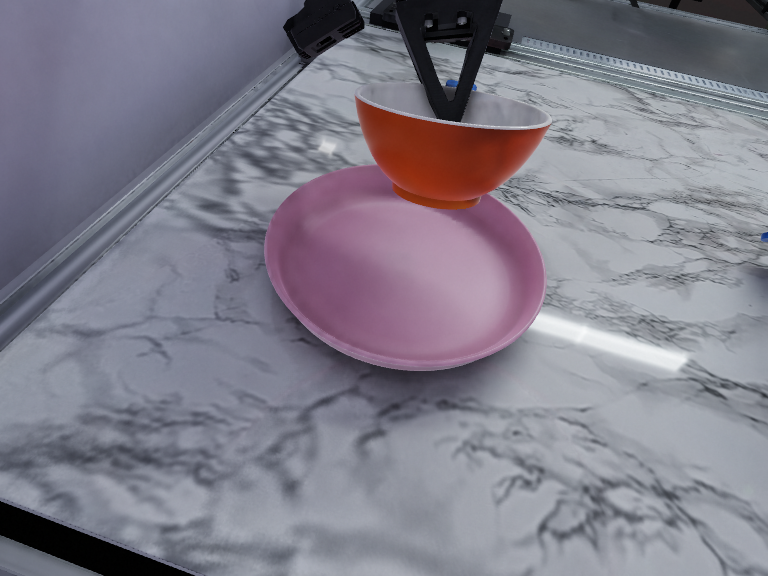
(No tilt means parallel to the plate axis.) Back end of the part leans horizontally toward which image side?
Left

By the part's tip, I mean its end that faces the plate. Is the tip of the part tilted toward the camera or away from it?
toward

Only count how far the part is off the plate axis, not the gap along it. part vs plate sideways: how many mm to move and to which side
10 mm, left

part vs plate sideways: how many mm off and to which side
10 mm, right

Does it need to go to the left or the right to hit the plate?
left

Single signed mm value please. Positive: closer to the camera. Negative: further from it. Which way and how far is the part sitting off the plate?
-15

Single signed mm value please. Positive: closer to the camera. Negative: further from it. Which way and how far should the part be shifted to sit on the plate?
15
